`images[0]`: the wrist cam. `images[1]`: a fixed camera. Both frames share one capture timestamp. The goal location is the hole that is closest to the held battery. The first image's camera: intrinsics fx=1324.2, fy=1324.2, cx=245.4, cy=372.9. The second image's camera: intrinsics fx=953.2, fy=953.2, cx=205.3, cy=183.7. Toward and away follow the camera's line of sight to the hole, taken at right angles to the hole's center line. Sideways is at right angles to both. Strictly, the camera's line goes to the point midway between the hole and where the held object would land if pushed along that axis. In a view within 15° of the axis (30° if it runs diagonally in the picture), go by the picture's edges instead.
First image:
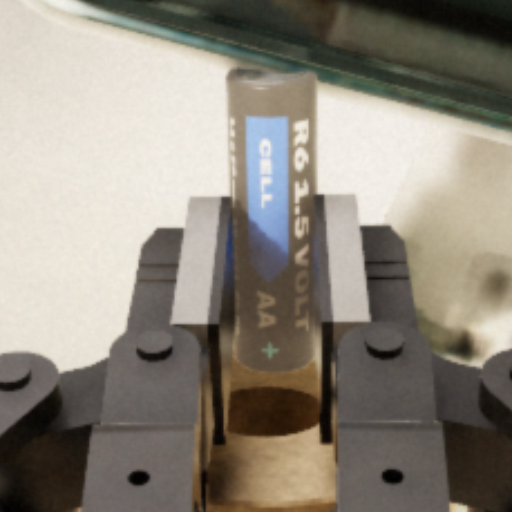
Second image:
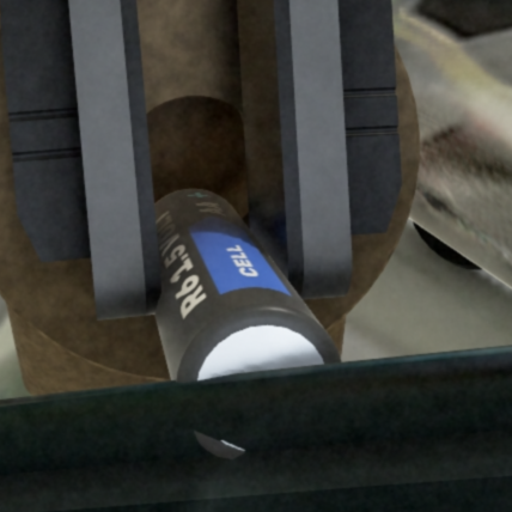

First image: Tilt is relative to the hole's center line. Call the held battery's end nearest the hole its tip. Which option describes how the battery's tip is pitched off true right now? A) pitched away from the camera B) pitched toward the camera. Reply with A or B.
A
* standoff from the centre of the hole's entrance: 5.5 mm

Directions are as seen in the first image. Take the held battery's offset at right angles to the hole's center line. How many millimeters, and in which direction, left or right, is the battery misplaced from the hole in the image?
1.7 mm, right

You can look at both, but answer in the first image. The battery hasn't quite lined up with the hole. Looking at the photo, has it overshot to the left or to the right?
It has overshot to the right.
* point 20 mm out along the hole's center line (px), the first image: (265, 296)
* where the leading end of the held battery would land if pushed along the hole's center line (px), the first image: (275, 391)
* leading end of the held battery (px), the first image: (275, 361)
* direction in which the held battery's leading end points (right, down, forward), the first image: [0.02, 0.89, 0.45]
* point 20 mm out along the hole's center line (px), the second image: (214, 210)
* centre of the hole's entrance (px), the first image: (266, 410)
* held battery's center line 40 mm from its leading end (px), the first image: (272, 130)
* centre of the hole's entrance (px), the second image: (194, 168)

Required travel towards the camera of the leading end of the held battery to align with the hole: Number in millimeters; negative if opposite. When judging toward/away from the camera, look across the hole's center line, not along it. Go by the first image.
8.0
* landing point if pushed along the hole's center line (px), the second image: (185, 225)
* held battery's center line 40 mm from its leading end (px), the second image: (242, 347)
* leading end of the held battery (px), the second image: (190, 238)

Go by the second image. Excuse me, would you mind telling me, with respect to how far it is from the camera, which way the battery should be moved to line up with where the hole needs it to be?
Nearer the camera

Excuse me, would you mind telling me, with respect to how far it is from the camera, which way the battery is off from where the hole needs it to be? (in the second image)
Too far from the camera
